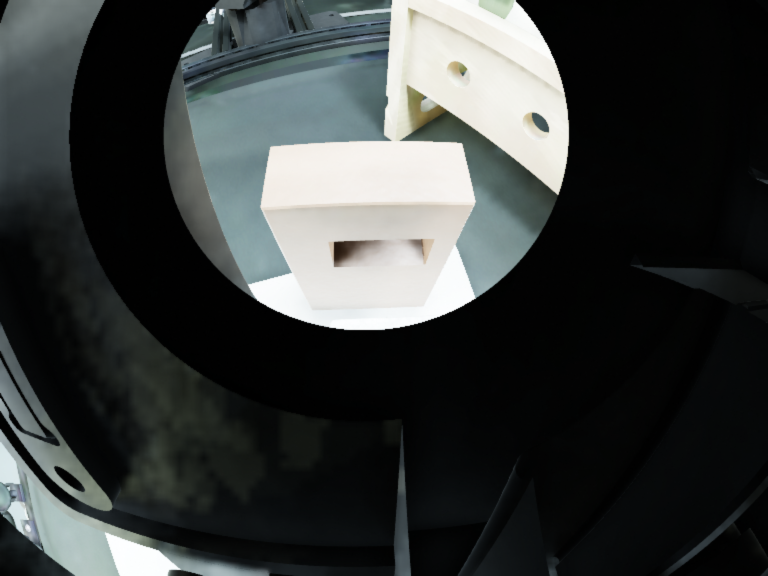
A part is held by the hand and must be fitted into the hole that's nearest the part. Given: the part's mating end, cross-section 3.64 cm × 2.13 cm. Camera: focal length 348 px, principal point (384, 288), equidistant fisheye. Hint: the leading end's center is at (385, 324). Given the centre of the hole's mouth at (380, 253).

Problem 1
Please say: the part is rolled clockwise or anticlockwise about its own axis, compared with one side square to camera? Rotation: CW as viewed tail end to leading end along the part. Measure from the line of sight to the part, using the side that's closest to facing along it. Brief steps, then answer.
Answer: Across its leading end, its midline runs from (333, 327) to (437, 322)
Square to the camera, that would run from (334, 327) to (437, 321)
So it's rolled about 2° clockwise
Answer: clockwise
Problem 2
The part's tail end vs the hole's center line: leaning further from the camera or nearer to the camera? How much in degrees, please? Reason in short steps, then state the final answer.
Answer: If it were straight, the part would be seen about 76° from end-on
It's seen about 76° from end-on
Its tail end leans 76 - 76 = 0°
Answer: 0°
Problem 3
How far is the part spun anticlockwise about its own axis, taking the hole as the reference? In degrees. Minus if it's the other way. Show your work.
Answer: Across its leading end, its midline runs from (333, 327) to (437, 322)
Matched to the hole, that would run from (333, 326) to (437, 322)
So it's rolled about 2° anticlockwise
Answer: 2
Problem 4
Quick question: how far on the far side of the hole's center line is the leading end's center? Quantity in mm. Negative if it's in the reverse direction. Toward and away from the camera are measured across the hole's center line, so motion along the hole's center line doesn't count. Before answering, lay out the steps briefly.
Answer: Leading end at (385, 324), hole at (380, 253)
Gap along the axis ≈ 28.8 mm
Pushed straight in, it lands at (381, 249)
Its miss has a component of 3.9 px nearer to the camera
Scale that way ≈ 1.16 px/mm
Offset = 3.9 / 1.16 = 3.4 mm
Answer: -3.4
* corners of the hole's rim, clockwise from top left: (328, 241), (434, 238), (425, 264), (333, 267)
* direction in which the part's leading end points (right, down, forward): [-0.05, -0.94, 0.34]
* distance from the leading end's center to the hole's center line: 3.4 mm
